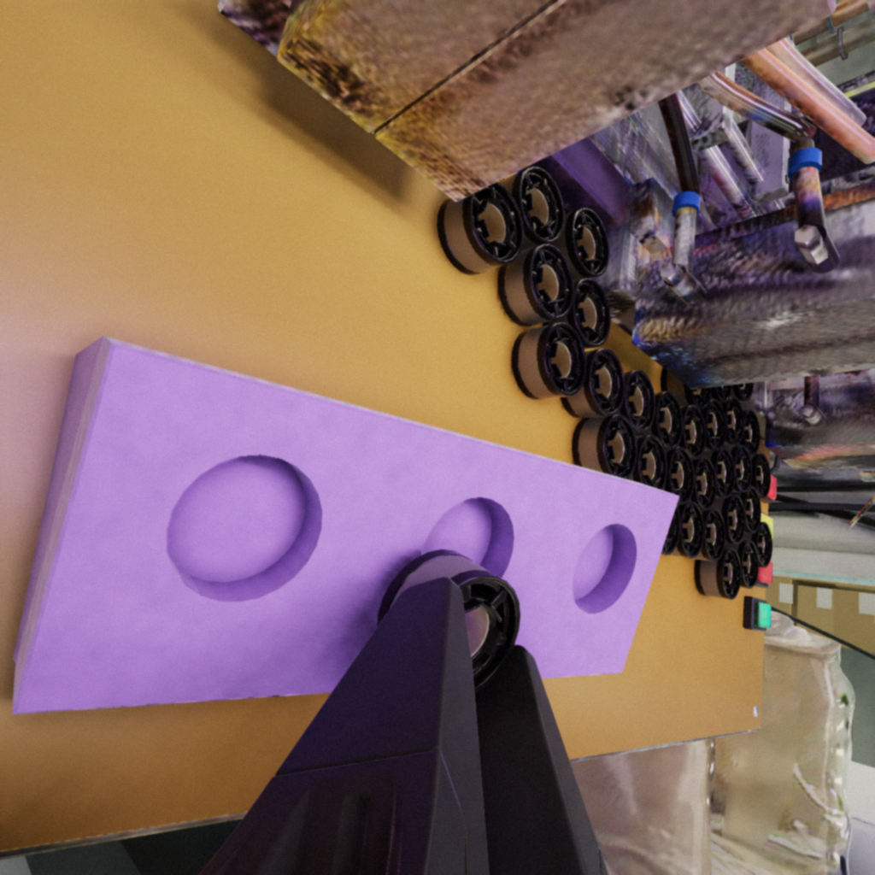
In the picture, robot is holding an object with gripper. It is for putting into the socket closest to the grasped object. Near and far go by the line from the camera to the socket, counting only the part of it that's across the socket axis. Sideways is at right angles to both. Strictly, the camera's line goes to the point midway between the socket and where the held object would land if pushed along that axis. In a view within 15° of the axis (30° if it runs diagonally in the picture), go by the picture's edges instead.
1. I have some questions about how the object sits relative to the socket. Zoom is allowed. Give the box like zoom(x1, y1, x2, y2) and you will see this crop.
zoom(300, 380, 670, 750)
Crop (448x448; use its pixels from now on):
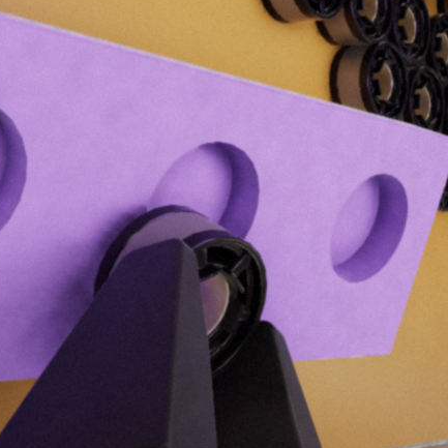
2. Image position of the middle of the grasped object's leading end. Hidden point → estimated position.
(158, 275)
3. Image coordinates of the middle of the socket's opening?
(204, 210)
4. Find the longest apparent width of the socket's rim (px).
145
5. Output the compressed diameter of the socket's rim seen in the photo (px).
103
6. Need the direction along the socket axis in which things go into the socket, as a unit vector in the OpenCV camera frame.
[-0.55, -0.21, 0.80]
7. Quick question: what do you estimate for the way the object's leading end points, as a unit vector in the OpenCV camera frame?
[-0.57, -0.21, 0.79]
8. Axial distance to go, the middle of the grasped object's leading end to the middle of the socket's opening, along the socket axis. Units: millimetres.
5.4 mm
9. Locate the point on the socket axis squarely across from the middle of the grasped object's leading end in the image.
(222, 221)
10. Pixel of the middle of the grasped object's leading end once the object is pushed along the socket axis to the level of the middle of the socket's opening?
(141, 261)
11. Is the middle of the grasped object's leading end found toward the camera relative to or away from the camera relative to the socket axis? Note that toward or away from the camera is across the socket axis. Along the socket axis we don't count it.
Toward
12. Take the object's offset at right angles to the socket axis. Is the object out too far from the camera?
No
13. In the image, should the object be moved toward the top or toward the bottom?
Top
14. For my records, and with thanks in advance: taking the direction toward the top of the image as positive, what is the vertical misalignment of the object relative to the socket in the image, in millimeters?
-14.2 mm
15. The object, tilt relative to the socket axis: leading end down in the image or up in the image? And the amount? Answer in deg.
1° down
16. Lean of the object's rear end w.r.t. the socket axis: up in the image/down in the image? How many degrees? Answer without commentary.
1° up
